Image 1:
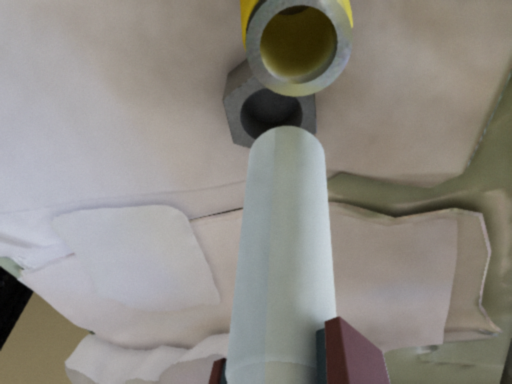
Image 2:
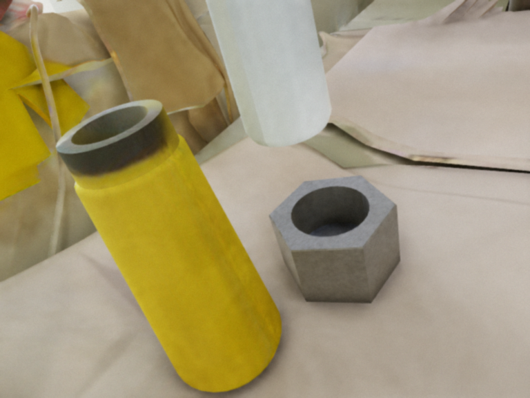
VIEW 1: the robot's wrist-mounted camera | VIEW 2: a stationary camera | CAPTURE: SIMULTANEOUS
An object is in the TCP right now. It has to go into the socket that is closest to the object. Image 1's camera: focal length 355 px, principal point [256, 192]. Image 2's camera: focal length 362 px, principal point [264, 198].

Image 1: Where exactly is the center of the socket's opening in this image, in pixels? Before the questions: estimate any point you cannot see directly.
[271, 117]
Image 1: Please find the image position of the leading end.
[286, 155]
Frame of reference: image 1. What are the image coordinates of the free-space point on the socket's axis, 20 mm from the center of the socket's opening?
[271, 135]
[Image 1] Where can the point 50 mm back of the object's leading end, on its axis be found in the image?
[285, 228]
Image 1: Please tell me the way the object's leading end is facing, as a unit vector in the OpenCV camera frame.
[0.08, -0.63, 0.77]
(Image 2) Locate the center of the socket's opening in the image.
[329, 209]
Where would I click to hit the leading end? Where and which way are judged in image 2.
[288, 124]
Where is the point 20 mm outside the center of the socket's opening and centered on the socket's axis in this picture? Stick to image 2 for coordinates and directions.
[322, 175]
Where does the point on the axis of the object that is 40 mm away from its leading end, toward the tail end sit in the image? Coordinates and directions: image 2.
[263, 23]
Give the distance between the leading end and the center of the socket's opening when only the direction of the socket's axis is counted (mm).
47.2 mm
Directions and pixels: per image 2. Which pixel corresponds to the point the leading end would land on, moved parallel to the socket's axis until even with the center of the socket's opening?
[310, 211]
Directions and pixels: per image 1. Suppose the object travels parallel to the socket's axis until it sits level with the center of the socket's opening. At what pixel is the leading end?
[283, 108]
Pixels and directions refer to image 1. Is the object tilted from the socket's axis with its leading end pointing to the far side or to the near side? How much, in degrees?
far side, 3°
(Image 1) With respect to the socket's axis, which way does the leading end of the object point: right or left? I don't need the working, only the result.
right
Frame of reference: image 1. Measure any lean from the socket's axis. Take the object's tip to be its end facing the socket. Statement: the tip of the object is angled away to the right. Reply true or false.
true
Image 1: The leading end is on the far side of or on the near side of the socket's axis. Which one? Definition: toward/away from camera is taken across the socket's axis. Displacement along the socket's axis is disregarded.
near side
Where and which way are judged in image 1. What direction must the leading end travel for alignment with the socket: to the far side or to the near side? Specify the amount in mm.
far side, 5.5 mm
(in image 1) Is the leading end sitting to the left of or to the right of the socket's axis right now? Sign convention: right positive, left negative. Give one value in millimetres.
7.6
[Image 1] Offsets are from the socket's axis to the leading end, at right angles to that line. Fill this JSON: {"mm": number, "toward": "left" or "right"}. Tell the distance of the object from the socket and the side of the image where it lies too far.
{"mm": 7.6, "toward": "right"}
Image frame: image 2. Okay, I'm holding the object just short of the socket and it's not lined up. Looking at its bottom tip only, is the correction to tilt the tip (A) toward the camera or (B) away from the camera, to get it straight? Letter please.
A
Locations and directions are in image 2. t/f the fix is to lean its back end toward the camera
false
